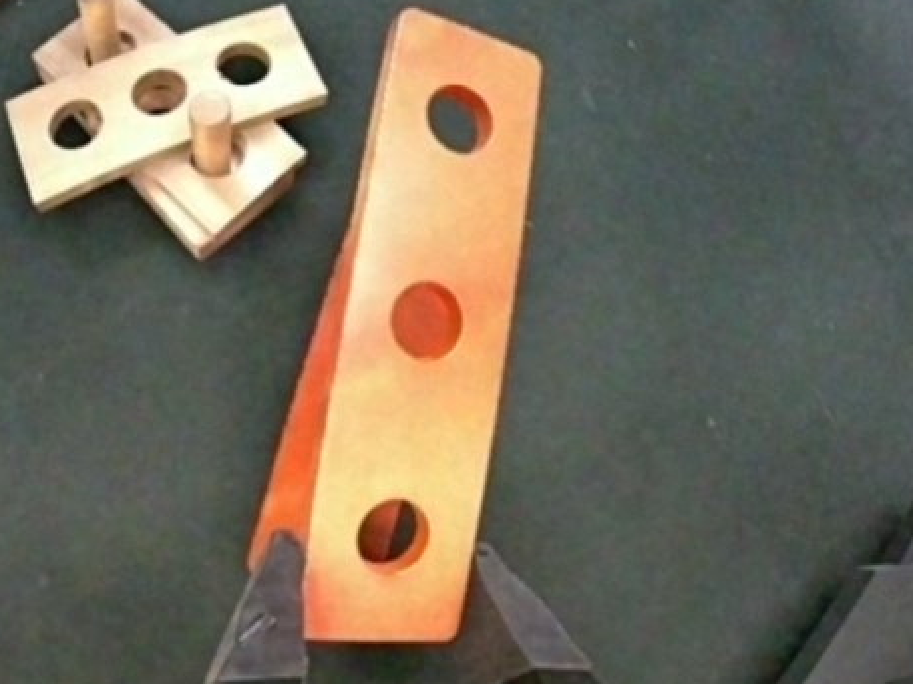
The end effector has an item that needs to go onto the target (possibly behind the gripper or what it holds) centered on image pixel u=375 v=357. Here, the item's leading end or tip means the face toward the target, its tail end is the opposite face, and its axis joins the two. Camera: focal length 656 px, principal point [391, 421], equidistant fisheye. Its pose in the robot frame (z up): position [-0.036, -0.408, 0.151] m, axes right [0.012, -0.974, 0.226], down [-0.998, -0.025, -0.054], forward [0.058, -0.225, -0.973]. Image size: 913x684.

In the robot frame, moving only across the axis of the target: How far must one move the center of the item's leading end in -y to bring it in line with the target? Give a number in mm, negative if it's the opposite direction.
0.3

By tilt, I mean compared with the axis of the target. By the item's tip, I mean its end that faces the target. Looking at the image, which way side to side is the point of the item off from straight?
Left

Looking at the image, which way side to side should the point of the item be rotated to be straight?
Right

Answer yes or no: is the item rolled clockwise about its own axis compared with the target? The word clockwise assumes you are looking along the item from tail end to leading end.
no

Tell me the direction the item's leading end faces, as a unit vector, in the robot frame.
[0.17, 0.14, -0.98]

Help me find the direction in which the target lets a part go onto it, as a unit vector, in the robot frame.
[0.00, 0.00, -1.00]

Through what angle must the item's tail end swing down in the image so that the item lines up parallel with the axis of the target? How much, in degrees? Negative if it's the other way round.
-10

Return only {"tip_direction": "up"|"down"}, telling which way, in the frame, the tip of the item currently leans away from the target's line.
{"tip_direction": "up"}
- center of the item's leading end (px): [420, 325]
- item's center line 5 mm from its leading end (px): [431, 325]
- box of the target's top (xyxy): [242, 133, 491, 607]
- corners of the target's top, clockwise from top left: [380, 133], [491, 176], [372, 607], [242, 573]
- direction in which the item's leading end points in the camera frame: [-0.35, -0.12, 0.93]
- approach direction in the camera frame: [-0.23, 0.05, 0.97]
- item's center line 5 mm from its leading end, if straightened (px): [428, 319]
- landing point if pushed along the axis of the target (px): [374, 358]
